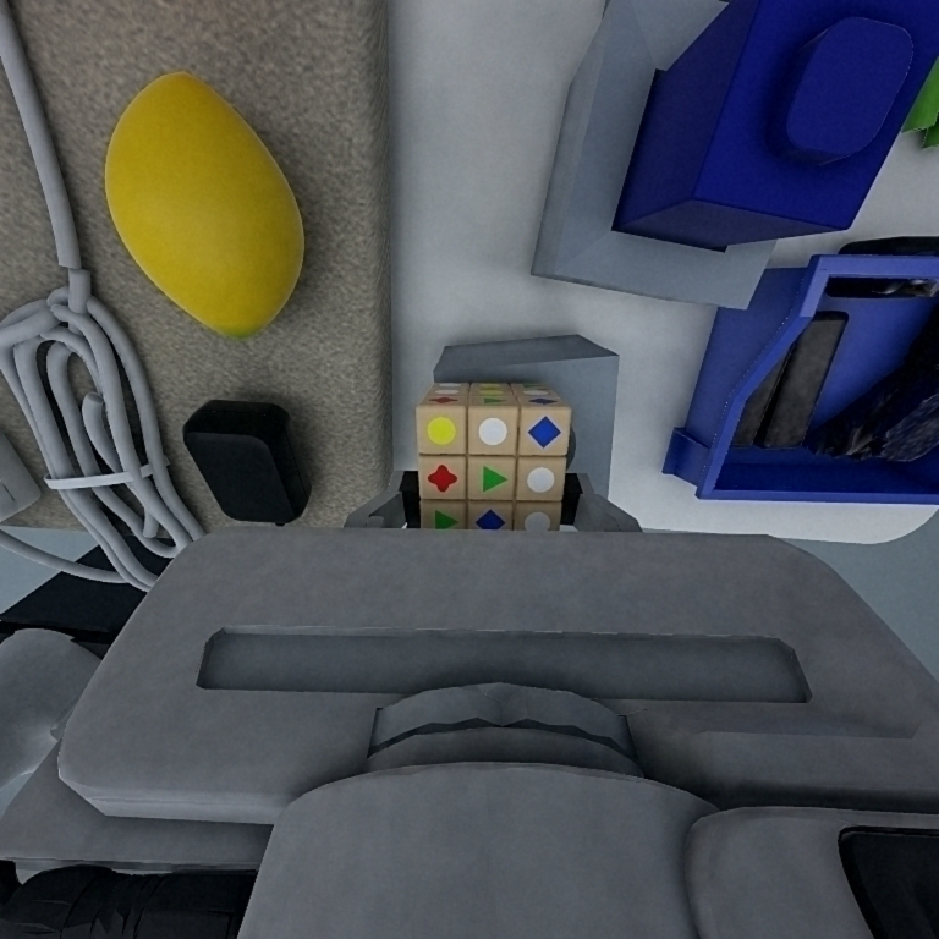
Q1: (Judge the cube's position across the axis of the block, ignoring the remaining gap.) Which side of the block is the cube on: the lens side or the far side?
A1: the lens side
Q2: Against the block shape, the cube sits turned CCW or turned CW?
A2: CW
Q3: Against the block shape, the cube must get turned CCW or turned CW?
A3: CCW
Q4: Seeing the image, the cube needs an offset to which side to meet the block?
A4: The right
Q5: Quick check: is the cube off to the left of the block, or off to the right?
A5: It's off to the left.
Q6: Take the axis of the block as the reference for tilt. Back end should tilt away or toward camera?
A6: away
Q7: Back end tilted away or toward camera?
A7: toward
